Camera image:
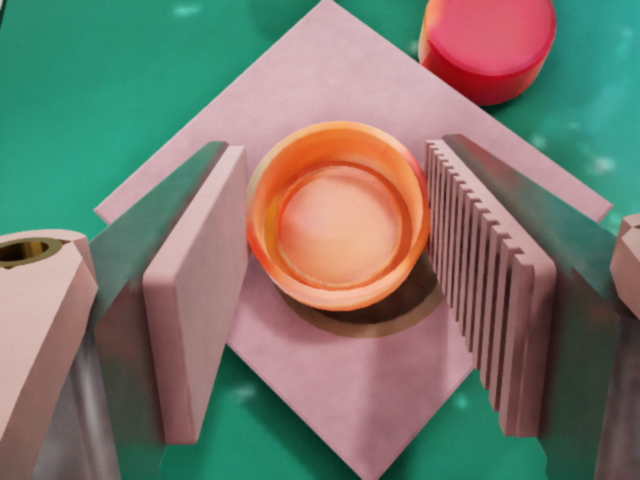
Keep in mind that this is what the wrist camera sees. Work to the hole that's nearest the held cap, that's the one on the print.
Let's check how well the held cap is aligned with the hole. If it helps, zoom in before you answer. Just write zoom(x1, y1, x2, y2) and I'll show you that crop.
zoom(130, 80, 470, 420)
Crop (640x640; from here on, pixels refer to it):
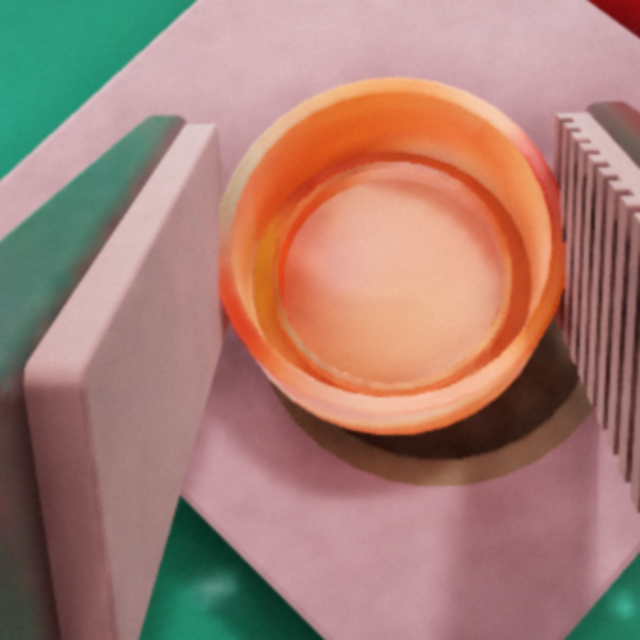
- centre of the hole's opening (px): (437, 300)
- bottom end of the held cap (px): (391, 284)
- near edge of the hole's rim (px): (449, 460)
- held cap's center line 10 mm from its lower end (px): (394, 251)
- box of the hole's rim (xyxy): [279, 157, 598, 458]
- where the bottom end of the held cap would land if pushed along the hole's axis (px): (392, 293)
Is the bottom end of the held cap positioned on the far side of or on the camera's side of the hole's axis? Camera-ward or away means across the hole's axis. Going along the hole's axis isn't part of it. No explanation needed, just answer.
far side
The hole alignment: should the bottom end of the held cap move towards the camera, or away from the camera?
towards
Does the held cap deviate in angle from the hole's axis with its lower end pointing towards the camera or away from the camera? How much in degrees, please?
1.4° away
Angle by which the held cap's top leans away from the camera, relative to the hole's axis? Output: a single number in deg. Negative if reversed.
-1.4
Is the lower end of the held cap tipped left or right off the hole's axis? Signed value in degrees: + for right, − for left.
-3.8
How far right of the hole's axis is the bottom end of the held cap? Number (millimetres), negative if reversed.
-4.7
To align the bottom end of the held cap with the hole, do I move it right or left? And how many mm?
4.7 mm right
